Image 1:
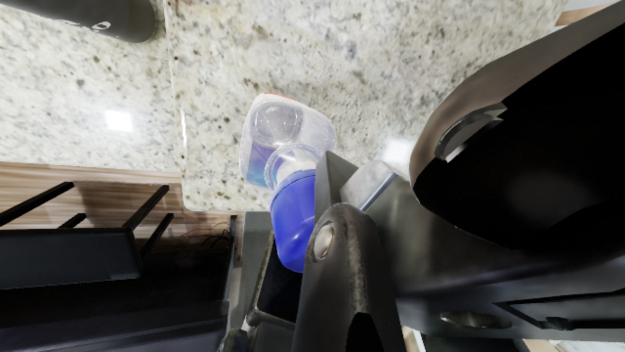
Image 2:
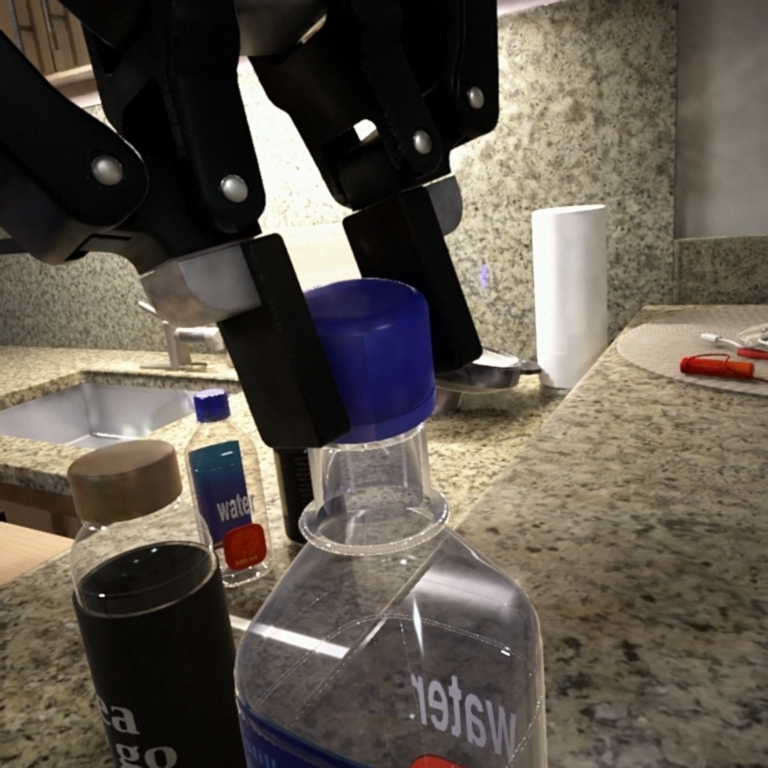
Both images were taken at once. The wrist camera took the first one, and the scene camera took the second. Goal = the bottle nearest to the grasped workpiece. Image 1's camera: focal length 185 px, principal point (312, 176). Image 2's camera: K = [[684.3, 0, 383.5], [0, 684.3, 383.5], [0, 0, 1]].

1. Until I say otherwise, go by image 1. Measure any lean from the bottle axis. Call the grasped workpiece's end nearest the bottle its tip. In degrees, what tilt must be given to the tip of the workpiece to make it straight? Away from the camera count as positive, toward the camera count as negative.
+10°
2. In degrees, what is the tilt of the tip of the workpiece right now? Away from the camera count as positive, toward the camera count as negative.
-10°
